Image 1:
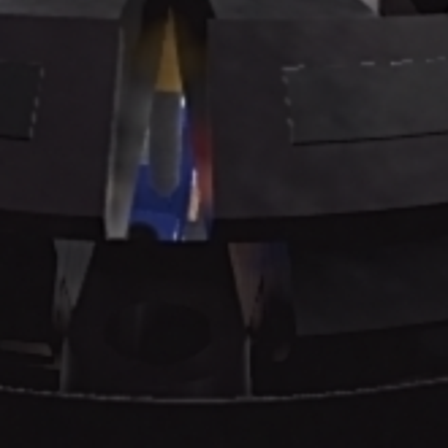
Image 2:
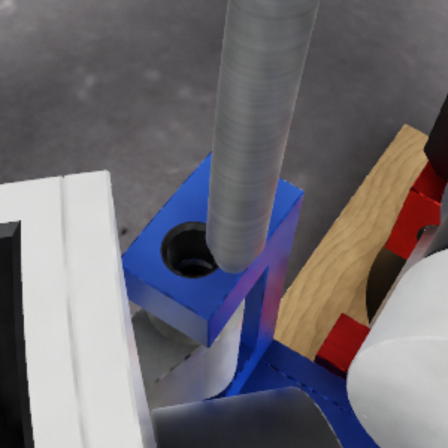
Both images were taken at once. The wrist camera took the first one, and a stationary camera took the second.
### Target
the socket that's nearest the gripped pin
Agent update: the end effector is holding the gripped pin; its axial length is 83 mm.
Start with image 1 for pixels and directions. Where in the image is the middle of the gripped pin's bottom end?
[163, 189]

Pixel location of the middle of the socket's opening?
[139, 238]

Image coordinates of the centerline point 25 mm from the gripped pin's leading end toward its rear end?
[164, 135]

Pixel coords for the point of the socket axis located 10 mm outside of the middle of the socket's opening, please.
[138, 221]

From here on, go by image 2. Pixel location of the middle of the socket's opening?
[193, 249]

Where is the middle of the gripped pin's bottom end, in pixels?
[233, 259]

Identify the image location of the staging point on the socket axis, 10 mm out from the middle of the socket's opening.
[193, 208]

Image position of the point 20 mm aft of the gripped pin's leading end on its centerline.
[247, 156]

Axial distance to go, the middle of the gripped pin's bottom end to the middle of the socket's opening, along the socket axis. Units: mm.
11.6 mm

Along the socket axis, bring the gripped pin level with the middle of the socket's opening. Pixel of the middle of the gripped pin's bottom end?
[229, 304]

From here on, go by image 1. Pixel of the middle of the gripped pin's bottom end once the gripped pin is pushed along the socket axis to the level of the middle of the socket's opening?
[163, 210]

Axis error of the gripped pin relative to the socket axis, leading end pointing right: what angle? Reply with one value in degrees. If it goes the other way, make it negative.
0

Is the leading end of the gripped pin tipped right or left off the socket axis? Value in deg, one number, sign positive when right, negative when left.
0

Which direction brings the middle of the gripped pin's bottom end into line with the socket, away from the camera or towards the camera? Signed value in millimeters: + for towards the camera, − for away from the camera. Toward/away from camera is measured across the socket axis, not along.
7.9

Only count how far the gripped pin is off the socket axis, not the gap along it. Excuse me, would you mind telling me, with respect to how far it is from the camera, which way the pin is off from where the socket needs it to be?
Too far from the camera

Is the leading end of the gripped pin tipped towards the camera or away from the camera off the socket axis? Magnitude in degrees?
1° towards

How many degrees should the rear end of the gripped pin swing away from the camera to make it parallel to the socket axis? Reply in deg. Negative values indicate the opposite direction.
-1

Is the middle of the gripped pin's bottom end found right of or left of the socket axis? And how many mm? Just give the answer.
6.0 mm right

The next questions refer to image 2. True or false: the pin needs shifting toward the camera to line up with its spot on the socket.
False

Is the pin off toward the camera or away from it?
toward
